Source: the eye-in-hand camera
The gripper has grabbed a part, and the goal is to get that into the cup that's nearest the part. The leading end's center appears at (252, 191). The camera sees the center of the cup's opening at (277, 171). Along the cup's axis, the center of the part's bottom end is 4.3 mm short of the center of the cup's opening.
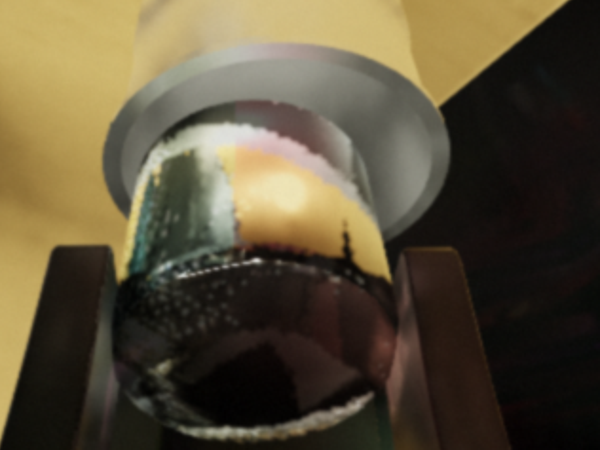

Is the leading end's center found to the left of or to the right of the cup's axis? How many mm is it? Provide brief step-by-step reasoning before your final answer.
Leading end at (252, 191), cup at (277, 171)
Gap along the axis ≈ 4.3 mm
Pushed straight in, it lands at (252, 170)
Its miss has a component of 24.7 px to the left
Scale that way ≈ 5.96 px/mm
Offset = 24.7 / 5.96 = 4.1 mm
So: Left, 4.1 mm

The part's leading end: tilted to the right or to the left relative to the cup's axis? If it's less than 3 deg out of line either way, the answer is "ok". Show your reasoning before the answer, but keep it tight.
Leading end at (252, 191)
30 mm back along its center line: (255, 355)
If it were straight, that would be at (254, 378)
The difference has a component of 2.6 px to the right
At about 7.86 px/mm, that's 2.6 / 7.86 = 0.3 mm
Its back end leans asin(0.3 / 30) = 1° that way, so its leading end points to the left
So: ok

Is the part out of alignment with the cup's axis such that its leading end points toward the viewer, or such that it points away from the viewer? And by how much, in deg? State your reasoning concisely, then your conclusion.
Leading end at (252, 191)
30 mm back along its center line: (255, 355)
If it were straight, that would be at (254, 378)
The difference has a component of 19.9 px toward the viewer
At about 3.75 px/mm, that's 19.9 / 3.75 = 5.3 mm
Its back end leans asin(5.3 / 30) = 10° that way, so its leading end points away from the viewer
So: Away, 10 deg

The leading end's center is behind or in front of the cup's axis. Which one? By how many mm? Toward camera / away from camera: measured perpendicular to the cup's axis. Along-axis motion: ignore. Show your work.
Leading end at (252, 191), cup at (277, 171)
Gap along the axis ≈ 4.3 mm
Pushed straight in, it lands at (252, 170)
Its miss has a component of 2.1 px toward the viewer
Scale that way ≈ 3.88 px/mm
Offset = 2.1 / 3.88 = 0.5 mm
So: In front, 0.5 mm

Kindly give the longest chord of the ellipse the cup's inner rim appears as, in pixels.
309 px

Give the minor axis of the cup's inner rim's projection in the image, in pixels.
202 px

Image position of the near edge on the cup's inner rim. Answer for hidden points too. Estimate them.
(276, 55)

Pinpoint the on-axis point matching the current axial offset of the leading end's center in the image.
(278, 192)
